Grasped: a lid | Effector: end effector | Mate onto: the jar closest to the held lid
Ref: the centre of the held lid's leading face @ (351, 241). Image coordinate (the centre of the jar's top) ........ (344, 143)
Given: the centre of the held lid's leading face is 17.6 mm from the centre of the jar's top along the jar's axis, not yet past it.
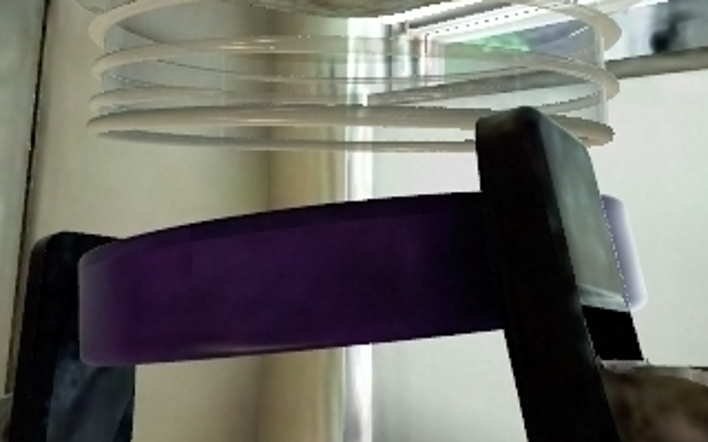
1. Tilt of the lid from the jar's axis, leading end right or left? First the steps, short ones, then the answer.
Leading end at (351, 241)
10 mm back along its center line: (357, 298)
If it were straight, that would be at (350, 297)
The difference has a component of 6.8 px right
At about 5.55 px/mm, that's 6.8 / 5.55 = 1.2 mm
Its back end leans asin(1.2 / 10) = 7° that way, so its leading end points left
So: Left

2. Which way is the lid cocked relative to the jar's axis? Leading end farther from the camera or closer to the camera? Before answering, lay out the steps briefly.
If it were straight, the lid would be seen about 95° from end-on
It's seen about 84° from end-on
Its back end leans 95 - 84 = 11° closer to the camera, so its leading end points farther from the camera
So: Farther
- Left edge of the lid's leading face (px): (95, 268)
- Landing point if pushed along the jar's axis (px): (351, 145)
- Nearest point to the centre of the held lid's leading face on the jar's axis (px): (343, 245)
